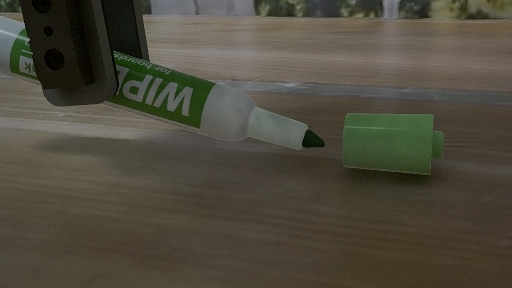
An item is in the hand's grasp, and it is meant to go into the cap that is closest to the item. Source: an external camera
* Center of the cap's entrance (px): [346, 140]
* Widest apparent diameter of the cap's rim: 46 px
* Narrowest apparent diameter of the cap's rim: 6 px
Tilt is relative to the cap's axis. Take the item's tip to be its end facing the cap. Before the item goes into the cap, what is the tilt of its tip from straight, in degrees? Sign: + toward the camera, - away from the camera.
-4.3°
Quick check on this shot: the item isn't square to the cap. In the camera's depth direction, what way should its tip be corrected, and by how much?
Toward the camera, 4.3°
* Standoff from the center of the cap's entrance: 6.0 mm
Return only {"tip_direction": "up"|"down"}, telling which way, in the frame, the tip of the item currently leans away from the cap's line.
{"tip_direction": "down"}
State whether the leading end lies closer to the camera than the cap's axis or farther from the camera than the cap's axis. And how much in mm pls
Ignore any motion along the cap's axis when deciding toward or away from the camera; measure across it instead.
Can't tell exactly from this view: somewhere between 3.0 mm closer and 8.0 mm farther. A closer look or another angle would help.
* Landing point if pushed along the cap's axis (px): [345, 145]
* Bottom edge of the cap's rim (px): [344, 163]
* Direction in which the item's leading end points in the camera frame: [0.94, 0.29, -0.17]
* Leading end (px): [325, 144]
